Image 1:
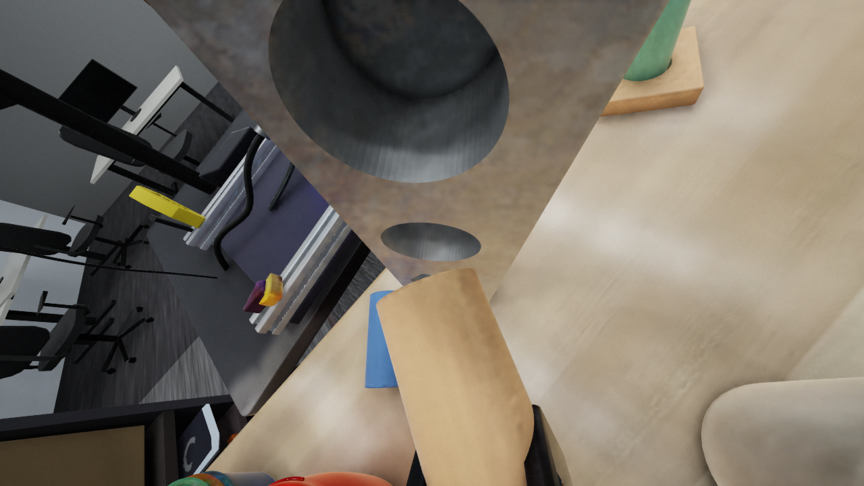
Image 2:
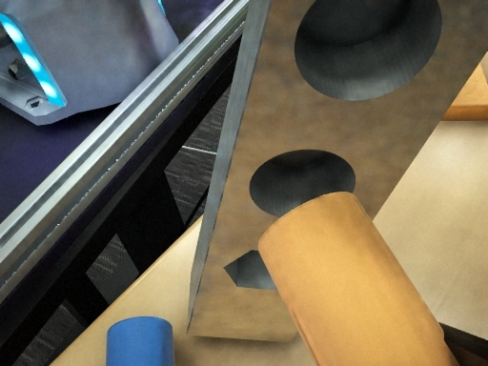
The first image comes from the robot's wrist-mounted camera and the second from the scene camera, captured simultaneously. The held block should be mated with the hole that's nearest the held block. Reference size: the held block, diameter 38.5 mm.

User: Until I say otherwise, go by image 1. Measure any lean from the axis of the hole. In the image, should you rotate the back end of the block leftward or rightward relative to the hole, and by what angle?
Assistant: Leftward, 25°
